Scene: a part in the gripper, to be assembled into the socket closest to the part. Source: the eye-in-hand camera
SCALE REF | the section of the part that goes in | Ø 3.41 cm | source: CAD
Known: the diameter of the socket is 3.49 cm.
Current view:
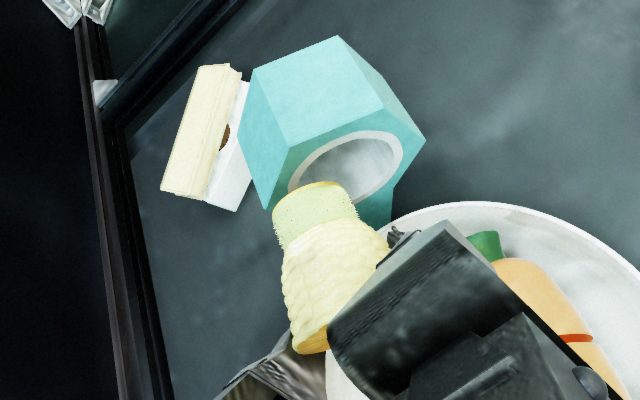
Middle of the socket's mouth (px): (346, 175)
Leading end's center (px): (308, 204)
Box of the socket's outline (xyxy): [297, 138, 393, 207]
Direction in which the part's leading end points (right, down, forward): [-0.37, -0.80, 0.47]
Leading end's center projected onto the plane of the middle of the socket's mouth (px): (301, 189)
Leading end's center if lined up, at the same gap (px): (354, 190)
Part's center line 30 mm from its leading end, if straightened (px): (345, 287)
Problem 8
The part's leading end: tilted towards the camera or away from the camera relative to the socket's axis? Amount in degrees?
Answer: Towards, 3°
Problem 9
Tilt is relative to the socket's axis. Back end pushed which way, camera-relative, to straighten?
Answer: Toward the camera.
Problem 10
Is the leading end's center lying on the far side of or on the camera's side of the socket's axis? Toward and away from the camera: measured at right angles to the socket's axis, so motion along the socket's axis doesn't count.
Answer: Camera's side
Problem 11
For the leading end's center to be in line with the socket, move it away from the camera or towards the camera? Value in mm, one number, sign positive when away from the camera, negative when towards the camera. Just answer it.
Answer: +4.5
